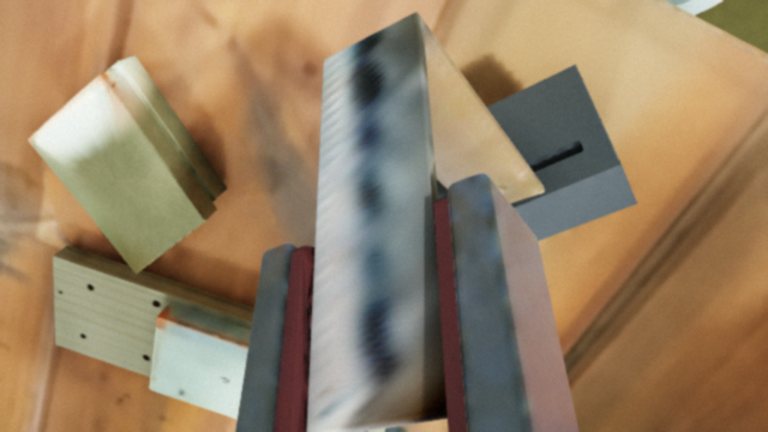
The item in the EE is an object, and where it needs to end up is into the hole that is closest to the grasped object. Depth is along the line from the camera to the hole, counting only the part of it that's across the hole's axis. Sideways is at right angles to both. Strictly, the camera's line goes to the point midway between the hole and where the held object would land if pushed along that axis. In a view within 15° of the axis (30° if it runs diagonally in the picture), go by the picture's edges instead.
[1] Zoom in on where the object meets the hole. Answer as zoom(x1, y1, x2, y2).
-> zoom(320, 0, 680, 360)
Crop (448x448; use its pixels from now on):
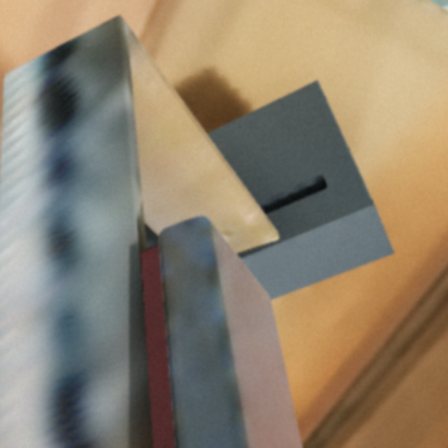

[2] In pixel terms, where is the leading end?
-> (233, 250)

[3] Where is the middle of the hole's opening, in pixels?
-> (278, 200)

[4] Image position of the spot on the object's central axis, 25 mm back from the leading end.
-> (180, 185)

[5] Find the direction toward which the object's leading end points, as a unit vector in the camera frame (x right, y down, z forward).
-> [0.53, 0.44, 0.73]

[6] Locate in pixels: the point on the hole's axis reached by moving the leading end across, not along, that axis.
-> (269, 186)

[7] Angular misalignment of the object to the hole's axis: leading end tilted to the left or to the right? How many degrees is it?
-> right, 1.0°

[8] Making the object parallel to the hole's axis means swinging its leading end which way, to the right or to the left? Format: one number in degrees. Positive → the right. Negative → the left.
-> -1.0

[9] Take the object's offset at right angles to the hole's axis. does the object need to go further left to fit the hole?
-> no

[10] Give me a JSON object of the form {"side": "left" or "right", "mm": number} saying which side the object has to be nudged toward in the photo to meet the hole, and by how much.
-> {"side": "right", "mm": 13.0}

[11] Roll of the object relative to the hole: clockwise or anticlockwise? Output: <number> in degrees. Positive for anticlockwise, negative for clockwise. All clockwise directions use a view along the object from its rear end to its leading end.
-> -6.0

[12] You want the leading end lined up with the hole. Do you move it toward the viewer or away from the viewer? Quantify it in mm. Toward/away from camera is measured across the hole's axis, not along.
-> away, 8.7 mm

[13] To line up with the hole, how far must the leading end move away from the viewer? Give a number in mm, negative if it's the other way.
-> 8.7
